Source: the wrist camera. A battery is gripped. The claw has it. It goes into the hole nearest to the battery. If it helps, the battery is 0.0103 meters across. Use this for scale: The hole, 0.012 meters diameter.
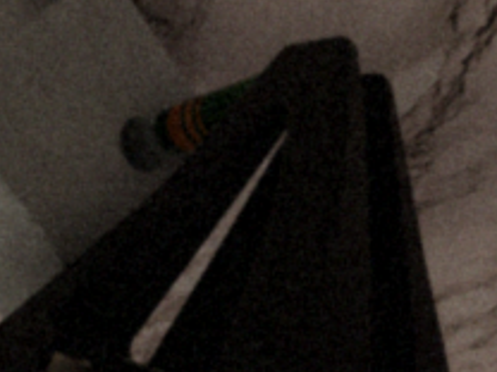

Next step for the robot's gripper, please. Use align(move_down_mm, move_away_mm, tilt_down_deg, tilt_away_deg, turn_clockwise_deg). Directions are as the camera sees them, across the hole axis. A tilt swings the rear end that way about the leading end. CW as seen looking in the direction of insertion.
align(0.3, -6.7, -1, -1, 0)
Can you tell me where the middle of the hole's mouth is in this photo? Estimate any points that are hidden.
[143, 144]
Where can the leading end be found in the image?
[168, 133]
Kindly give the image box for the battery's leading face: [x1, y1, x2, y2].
[150, 110, 185, 156]
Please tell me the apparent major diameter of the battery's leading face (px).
48 px
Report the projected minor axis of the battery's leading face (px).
33 px
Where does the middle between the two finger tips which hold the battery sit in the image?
[339, 61]
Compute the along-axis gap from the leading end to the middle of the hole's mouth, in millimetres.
1.4 mm
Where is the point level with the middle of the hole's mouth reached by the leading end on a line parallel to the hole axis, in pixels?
[164, 134]
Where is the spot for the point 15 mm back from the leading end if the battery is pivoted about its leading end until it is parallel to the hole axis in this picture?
[217, 114]
